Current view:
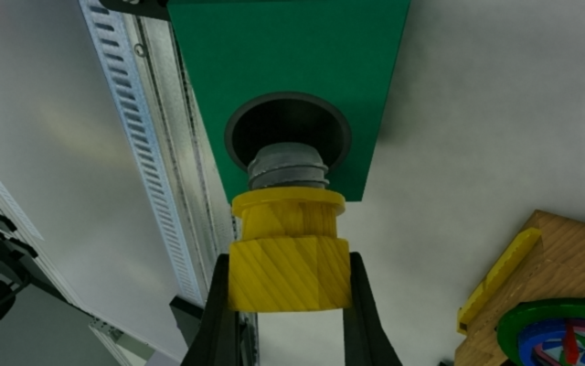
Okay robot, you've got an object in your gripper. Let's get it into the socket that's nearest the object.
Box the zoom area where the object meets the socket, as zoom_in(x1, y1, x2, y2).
zoom_in(160, 26, 500, 366)
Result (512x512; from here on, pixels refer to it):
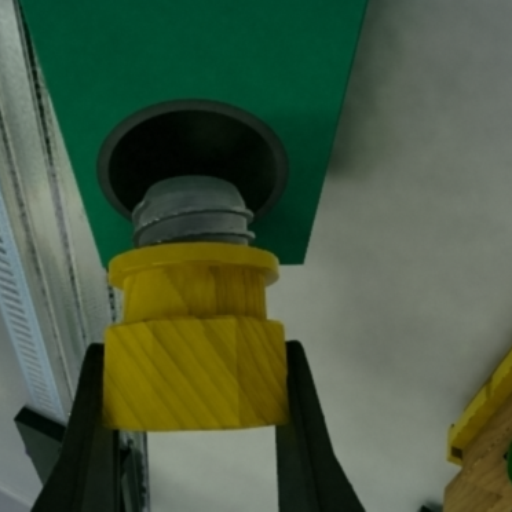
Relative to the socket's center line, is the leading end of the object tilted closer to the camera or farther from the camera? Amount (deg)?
closer, 22°
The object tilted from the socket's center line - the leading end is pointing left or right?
left
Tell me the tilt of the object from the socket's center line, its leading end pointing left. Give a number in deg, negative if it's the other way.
2
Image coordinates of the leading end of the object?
(192, 193)
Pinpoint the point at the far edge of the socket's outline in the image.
(192, 232)
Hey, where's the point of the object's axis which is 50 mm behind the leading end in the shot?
(196, 374)
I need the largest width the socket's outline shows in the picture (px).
169 px
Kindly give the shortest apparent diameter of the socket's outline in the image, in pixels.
122 px
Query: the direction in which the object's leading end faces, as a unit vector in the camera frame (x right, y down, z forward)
[-0.02, -0.95, 0.30]
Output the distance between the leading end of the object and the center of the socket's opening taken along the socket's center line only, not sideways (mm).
5.9 mm
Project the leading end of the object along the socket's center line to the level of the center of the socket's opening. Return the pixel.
(192, 179)
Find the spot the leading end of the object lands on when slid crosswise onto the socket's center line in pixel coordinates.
(192, 193)
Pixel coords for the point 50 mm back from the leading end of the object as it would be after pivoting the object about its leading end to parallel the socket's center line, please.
(191, 355)
